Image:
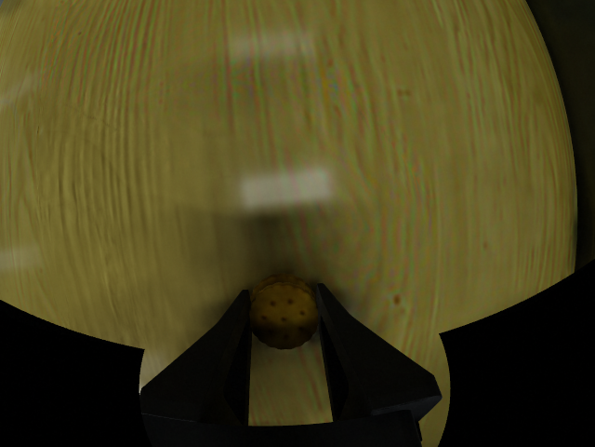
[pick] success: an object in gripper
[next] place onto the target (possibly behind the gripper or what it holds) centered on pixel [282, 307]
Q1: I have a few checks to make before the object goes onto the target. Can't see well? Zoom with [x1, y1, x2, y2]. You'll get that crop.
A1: [230, 230, 350, 350]
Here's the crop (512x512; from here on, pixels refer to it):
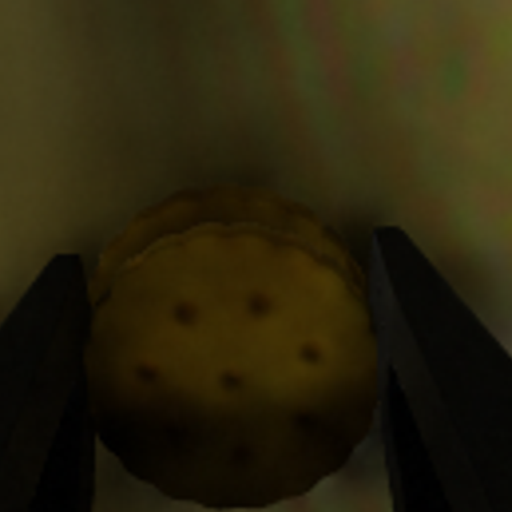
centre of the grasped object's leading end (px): [232, 362]
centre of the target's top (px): [227, 330]
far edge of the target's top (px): [232, 456]
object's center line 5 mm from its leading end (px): [233, 376]
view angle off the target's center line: 21.8°
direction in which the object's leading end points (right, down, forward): [-0.07, 0.01, 1.00]
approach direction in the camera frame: [-0.06, -0.07, 1.00]
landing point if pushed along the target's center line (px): [231, 350]
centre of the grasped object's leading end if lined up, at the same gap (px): [227, 342]
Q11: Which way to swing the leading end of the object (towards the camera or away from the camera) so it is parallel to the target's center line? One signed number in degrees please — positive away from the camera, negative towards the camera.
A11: -4.3
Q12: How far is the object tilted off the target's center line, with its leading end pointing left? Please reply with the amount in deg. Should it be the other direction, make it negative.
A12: 0.6
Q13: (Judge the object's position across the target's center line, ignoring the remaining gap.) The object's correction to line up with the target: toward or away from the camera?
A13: Toward
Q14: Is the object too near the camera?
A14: No
